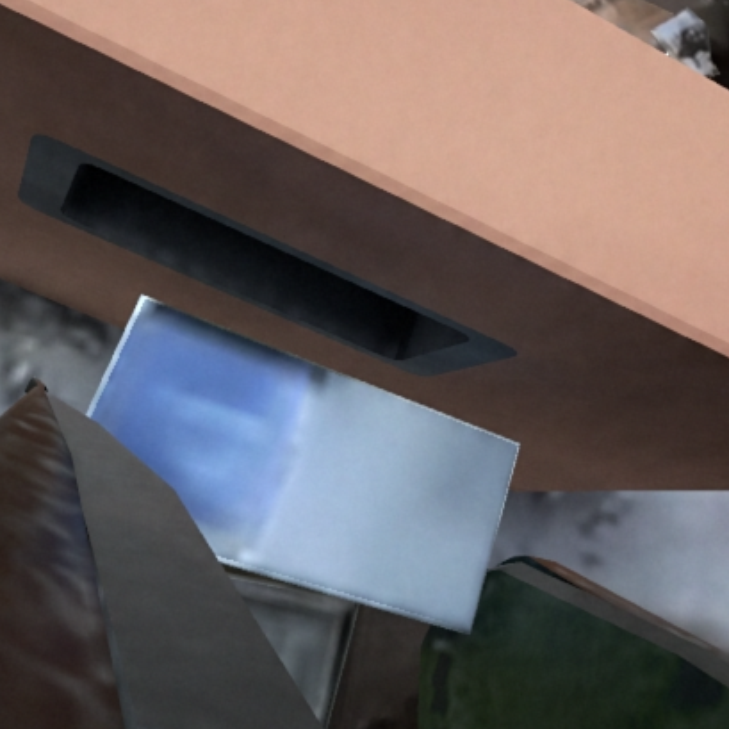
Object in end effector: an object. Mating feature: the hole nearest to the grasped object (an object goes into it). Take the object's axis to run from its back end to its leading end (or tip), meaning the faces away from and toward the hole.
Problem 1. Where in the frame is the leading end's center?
[318, 380]
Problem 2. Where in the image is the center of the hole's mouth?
[259, 274]
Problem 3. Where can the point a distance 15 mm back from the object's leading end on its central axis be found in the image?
[249, 575]
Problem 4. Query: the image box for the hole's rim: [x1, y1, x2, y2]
[58, 158, 476, 362]
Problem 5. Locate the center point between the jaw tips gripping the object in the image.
[313, 468]
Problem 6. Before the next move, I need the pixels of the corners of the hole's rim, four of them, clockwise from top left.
[80, 158], [476, 339], [396, 362], [58, 214]
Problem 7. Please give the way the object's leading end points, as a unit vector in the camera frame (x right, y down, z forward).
[0.32, -0.92, 0.22]
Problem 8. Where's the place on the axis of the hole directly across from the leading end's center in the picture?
[229, 353]
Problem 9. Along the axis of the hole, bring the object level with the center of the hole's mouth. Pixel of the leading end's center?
[347, 299]
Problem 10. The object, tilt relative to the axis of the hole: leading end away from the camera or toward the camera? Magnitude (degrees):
toward, 1°
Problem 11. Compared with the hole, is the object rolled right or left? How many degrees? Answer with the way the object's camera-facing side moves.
left, 5°
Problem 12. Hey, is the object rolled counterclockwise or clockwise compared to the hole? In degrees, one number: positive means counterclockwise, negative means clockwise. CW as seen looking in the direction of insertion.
+5
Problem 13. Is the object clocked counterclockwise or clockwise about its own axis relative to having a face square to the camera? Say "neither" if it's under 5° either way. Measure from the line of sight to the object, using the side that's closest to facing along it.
clockwise
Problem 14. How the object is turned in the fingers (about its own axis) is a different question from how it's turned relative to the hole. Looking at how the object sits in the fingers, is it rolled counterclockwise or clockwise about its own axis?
counterclockwise
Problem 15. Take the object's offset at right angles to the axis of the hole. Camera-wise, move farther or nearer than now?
Farther
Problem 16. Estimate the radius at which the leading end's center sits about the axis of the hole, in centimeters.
0.72 cm
